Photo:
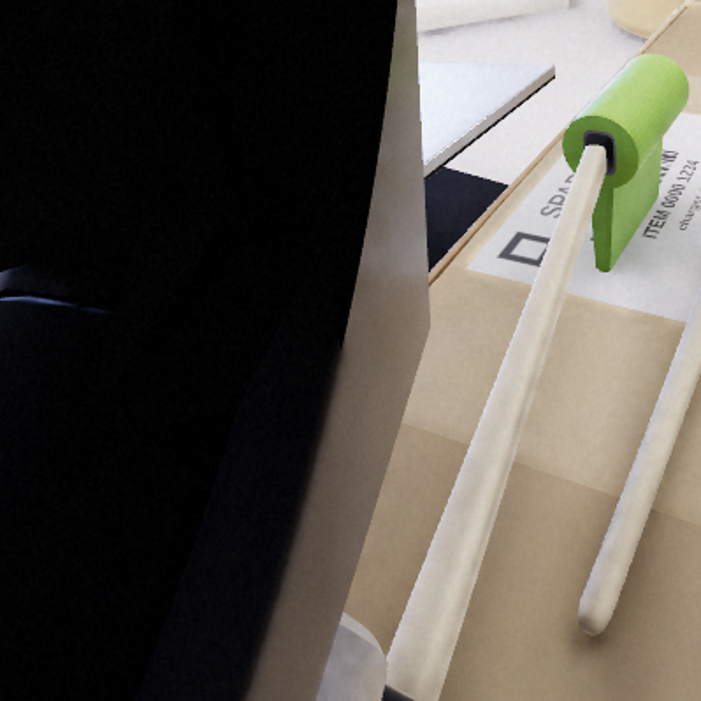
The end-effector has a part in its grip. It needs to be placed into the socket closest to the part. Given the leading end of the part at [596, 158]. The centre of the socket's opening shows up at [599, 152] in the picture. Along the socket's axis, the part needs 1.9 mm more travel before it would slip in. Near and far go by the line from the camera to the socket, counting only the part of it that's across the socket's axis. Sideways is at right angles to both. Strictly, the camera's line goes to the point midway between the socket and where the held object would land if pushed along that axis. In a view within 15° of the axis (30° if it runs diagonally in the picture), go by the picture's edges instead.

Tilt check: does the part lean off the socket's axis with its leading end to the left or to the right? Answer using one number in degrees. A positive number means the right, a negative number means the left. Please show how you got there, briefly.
Leading end at [596, 158]
50 mm back along its center line: [512, 393]
If it were straight, that would be at [427, 361]
The difference has a component of 85.5 px to the right
At about 9.06 px/mm, that's 85.5 / 9.06 = 9.4 mm
Its rear end leans asin(9.4 / 50) = 11° that way, so its leading end points to the left
So: -11

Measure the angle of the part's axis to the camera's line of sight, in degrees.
33°

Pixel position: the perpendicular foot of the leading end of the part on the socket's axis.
[595, 158]

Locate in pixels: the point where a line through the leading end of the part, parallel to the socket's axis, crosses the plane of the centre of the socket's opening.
[600, 153]
